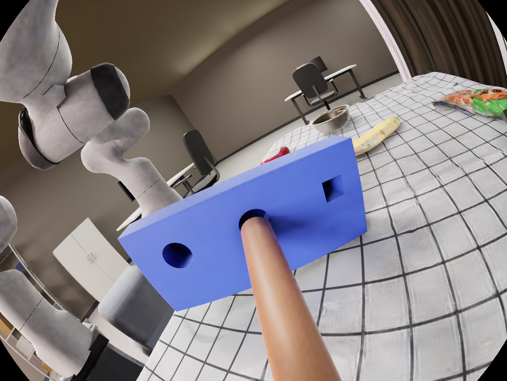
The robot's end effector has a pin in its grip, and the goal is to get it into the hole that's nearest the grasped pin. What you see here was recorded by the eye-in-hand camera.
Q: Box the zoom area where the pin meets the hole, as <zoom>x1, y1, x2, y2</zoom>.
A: <zoom>160, 170, 300, 310</zoom>
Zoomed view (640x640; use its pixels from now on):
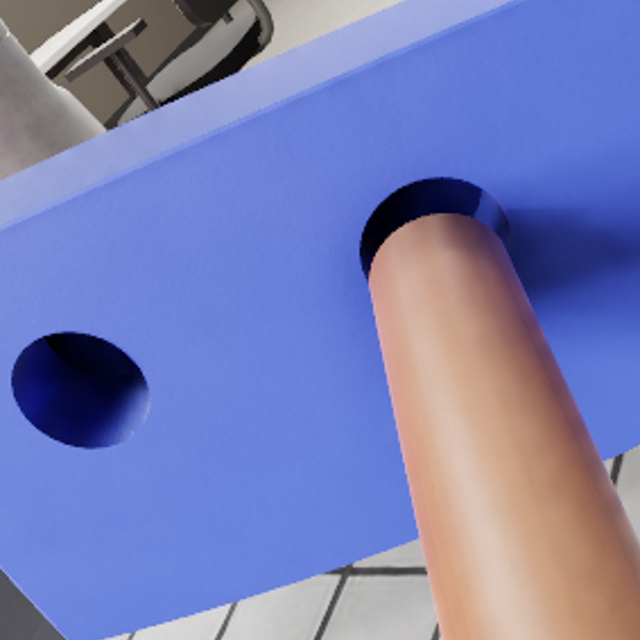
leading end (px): [438, 272]
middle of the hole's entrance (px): [436, 248]
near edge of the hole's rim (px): [412, 182]
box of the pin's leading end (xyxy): [368, 210, 507, 330]
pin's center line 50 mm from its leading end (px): [499, 457]
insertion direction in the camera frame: [-0.15, -0.29, 0.94]
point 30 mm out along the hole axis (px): [467, 333]
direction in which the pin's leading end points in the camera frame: [-0.16, -0.35, 0.92]
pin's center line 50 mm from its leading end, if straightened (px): [498, 440]
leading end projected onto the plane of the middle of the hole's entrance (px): [436, 266]
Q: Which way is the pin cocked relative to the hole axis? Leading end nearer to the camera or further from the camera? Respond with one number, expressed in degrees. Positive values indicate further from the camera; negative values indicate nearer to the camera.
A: -4
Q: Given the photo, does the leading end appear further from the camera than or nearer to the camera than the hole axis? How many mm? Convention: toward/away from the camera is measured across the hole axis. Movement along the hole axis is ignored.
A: further, 3.5 mm
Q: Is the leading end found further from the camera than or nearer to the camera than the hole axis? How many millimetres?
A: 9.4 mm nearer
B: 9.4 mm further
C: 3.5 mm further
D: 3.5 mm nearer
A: C
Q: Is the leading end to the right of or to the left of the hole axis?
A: left
